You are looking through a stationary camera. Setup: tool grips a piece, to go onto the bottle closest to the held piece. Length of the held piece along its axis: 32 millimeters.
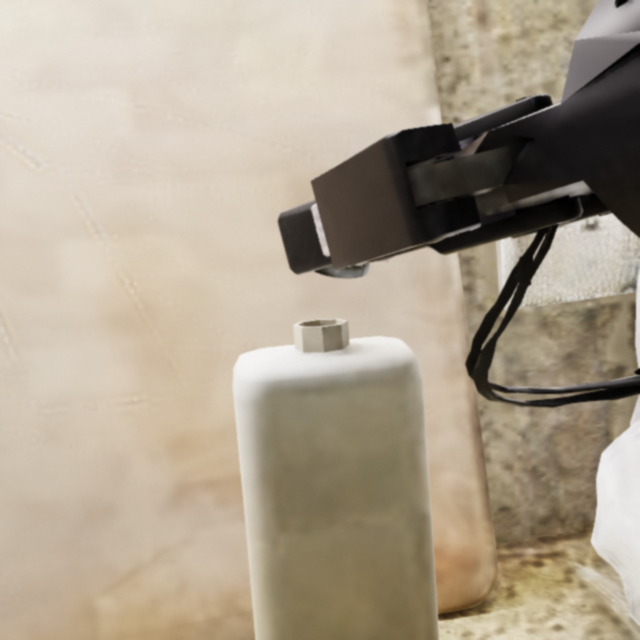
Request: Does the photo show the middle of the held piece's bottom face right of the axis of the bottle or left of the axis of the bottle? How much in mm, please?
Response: Right, 7.1 mm
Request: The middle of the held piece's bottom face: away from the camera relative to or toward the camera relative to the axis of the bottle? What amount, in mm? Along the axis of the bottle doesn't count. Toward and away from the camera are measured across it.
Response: Unclear from this view: probably between 8.0 mm toward and 2.0 mm away. I'd look again from closer, or from another side.
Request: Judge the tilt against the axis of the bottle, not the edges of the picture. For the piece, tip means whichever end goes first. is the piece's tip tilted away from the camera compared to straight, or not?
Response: yes
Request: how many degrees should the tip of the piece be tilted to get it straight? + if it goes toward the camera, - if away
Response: +13°
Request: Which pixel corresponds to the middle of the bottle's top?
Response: [320, 323]
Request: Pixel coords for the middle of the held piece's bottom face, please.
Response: [336, 266]
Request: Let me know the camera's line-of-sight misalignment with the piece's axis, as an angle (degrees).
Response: 73°
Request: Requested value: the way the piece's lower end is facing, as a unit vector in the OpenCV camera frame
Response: [-0.16, 0.92, 0.35]
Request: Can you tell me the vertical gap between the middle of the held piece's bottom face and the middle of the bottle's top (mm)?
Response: 20.5 mm
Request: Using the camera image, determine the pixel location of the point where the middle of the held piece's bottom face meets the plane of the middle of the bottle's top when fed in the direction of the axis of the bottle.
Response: [340, 323]
